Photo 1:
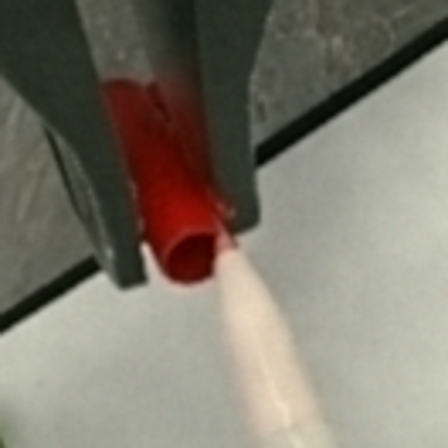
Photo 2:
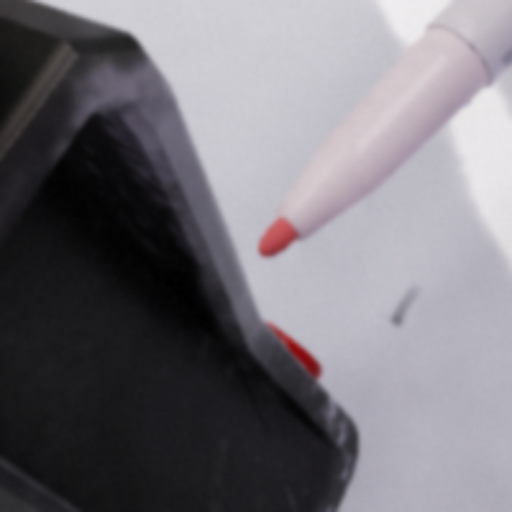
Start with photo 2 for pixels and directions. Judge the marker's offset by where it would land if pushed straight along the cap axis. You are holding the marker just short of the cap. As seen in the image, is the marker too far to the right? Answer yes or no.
No

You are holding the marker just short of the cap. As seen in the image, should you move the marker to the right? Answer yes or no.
Yes

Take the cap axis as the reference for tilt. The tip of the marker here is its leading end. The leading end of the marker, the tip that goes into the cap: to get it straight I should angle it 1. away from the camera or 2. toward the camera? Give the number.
1

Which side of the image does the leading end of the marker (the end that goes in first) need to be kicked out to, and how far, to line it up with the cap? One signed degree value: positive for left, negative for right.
-9.7°

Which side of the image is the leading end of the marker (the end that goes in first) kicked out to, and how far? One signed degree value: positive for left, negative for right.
9.7°

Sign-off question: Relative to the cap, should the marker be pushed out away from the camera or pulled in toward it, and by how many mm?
Out away from the camera, 4 mm

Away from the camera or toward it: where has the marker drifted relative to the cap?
Toward it

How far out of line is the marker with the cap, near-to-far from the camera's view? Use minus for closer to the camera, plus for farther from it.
-4 mm
